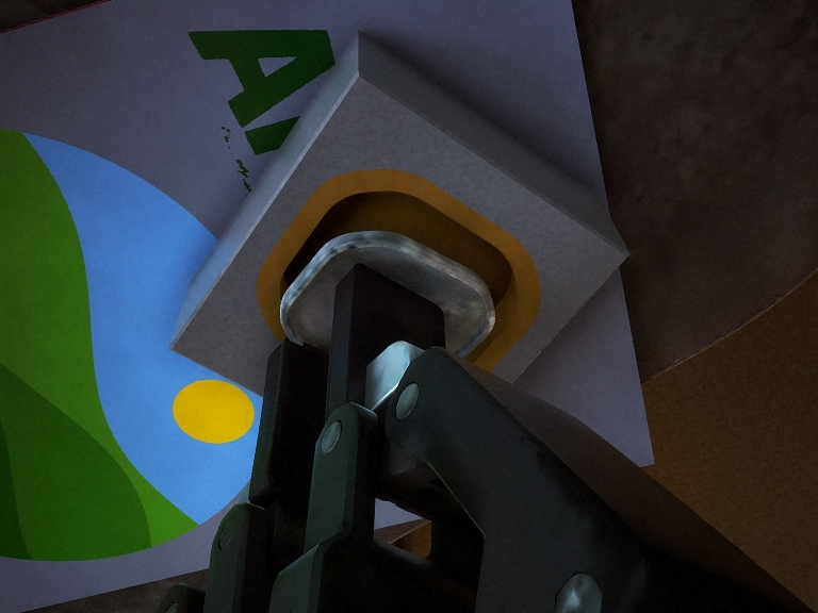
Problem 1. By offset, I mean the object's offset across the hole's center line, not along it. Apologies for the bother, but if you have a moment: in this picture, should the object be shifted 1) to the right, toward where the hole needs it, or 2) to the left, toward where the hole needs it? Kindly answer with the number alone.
1

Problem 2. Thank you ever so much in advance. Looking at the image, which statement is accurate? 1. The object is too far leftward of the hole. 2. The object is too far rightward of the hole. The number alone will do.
1

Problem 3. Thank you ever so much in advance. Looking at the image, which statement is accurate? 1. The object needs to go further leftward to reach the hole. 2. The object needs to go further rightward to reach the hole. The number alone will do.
2

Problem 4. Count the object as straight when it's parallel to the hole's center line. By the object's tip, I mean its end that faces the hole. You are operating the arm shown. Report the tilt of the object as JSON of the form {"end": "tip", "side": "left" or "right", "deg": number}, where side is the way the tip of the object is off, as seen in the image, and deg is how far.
{"end": "tip", "side": "left", "deg": 2}

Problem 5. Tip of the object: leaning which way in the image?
Left

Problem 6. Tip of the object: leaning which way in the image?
Left

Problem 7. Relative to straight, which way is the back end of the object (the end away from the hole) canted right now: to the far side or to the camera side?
Far side
